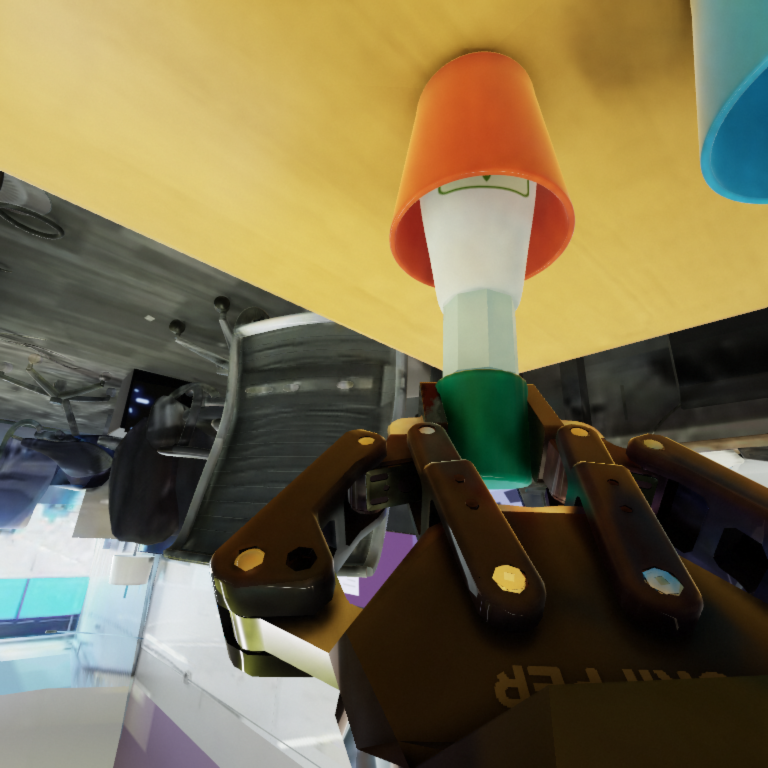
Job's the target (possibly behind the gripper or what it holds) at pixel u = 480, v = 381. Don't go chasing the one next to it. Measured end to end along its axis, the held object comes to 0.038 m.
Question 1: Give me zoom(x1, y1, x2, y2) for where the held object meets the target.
zoom(400, 320, 570, 490)
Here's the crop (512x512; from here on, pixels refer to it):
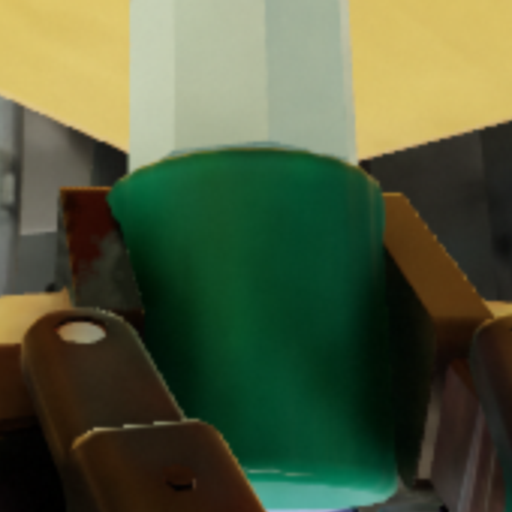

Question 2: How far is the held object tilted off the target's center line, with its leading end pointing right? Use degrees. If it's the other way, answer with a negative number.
0

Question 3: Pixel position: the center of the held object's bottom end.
(240, 192)

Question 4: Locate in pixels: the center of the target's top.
(243, 185)

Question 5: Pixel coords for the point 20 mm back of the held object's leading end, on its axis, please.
(245, 345)

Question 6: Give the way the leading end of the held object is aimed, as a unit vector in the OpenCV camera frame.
[0.05, -0.94, 0.34]

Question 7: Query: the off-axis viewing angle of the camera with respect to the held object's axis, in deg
70

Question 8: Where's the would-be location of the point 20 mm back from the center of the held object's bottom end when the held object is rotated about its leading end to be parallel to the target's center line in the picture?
(245, 345)

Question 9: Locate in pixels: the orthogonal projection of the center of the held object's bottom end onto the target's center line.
(243, 191)

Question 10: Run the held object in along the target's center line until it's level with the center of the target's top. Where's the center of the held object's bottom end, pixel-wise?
(240, 186)
